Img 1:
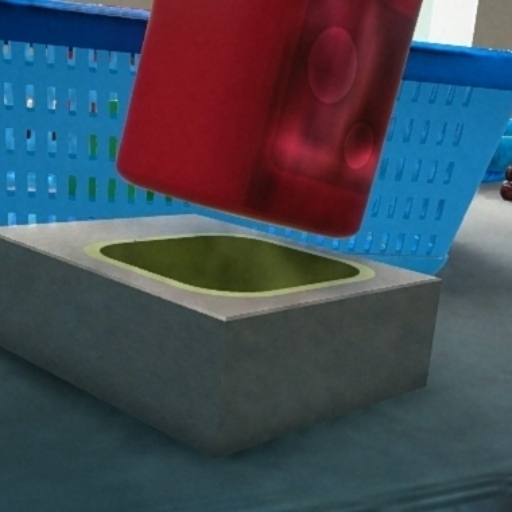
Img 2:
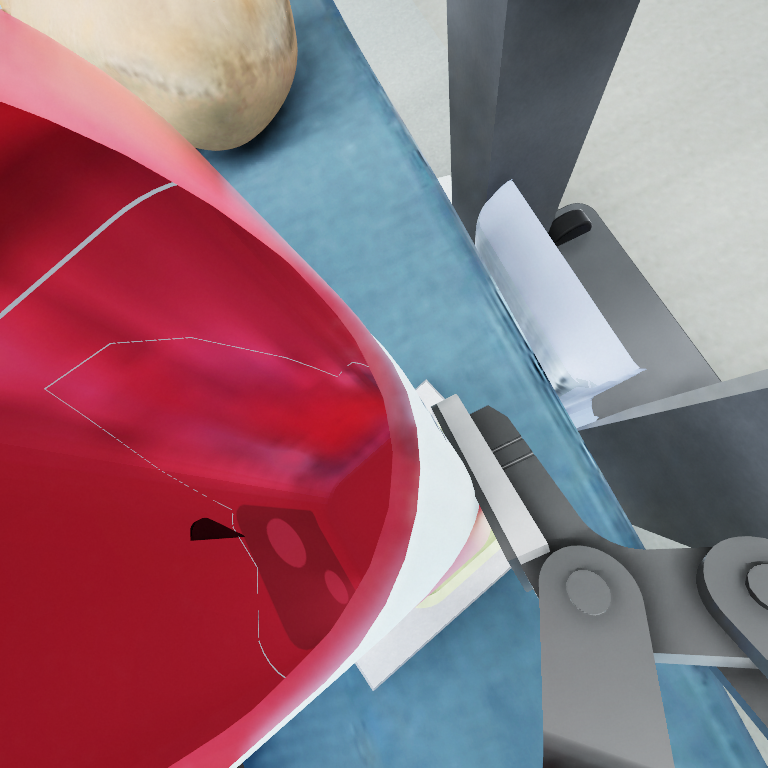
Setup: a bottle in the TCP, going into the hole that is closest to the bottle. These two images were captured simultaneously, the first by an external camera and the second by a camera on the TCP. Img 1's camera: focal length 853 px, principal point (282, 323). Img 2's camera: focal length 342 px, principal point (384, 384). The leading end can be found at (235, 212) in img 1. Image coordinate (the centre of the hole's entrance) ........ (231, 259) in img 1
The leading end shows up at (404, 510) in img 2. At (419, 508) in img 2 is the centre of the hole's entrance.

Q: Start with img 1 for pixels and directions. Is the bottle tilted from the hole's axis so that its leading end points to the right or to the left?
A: left
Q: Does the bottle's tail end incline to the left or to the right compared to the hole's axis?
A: right
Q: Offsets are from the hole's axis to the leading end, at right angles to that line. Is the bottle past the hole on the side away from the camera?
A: Yes
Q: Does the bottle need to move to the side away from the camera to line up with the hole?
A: No
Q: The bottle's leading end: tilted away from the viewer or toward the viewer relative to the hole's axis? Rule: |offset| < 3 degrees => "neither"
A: toward
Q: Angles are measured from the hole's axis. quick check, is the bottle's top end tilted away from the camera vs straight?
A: yes
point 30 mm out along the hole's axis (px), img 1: (239, 156)
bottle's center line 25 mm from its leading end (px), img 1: (256, 127)
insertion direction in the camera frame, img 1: [-0.09, 0.96, 0.28]
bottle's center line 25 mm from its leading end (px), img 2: (386, 508)
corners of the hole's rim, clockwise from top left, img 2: (330, 498), (423, 414), (519, 519), (414, 613)
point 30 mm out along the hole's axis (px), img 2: (410, 519)
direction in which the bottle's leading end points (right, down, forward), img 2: [0.31, 0.37, 0.88]
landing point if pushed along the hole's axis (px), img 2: (408, 506)
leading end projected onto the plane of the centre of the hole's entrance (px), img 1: (232, 256)
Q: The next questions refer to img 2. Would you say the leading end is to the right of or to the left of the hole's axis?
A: left
